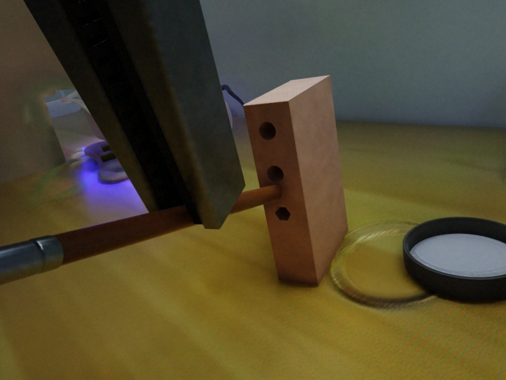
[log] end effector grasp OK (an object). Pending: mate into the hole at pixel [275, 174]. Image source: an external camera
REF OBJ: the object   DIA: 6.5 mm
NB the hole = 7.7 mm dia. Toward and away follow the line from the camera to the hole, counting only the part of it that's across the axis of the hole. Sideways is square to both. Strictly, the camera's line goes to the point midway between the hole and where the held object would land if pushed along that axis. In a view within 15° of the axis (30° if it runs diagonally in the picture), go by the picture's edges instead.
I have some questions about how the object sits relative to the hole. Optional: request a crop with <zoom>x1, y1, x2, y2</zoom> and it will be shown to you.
<zoom>230, 150, 340, 260</zoom>
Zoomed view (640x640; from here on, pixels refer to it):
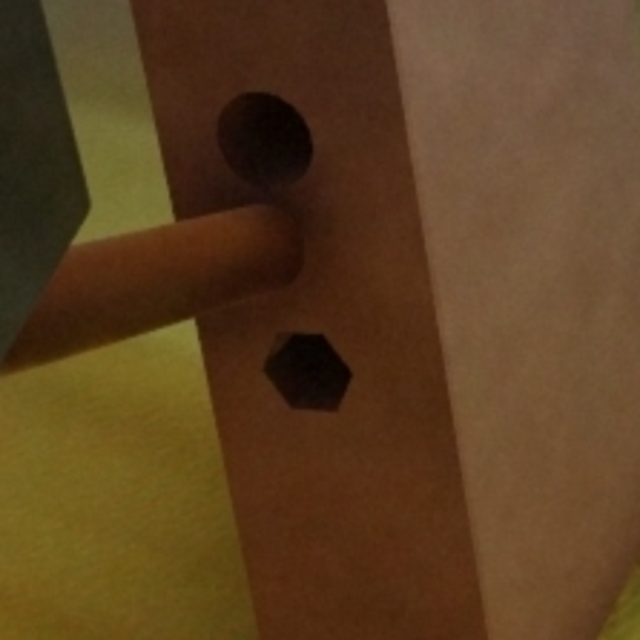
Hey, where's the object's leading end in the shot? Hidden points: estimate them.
(267, 248)
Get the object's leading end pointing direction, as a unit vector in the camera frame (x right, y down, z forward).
[0.42, -0.09, 0.90]
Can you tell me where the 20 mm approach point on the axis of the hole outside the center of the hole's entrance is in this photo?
(140, 257)
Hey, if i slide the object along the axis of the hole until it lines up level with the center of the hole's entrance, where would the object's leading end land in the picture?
(276, 239)
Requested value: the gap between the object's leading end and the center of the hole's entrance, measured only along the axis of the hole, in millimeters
1.5 mm
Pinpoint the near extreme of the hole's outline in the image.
(295, 109)
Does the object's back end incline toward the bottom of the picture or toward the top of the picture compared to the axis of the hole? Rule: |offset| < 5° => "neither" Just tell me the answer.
Up
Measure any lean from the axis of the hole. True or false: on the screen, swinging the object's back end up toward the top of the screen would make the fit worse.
True
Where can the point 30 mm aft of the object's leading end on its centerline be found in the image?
(91, 295)
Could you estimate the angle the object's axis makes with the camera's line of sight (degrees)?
22°
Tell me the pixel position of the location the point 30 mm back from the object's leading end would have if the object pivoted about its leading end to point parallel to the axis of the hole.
(74, 447)
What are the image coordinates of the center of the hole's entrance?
(264, 141)
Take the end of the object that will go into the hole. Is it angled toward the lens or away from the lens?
Away from the lens
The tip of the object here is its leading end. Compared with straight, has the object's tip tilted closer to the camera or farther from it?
Farther from the camera.
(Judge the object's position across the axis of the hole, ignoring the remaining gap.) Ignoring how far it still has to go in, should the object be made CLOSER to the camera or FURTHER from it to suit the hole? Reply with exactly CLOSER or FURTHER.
CLOSER
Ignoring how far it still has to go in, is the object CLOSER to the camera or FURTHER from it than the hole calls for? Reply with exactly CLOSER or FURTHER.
FURTHER
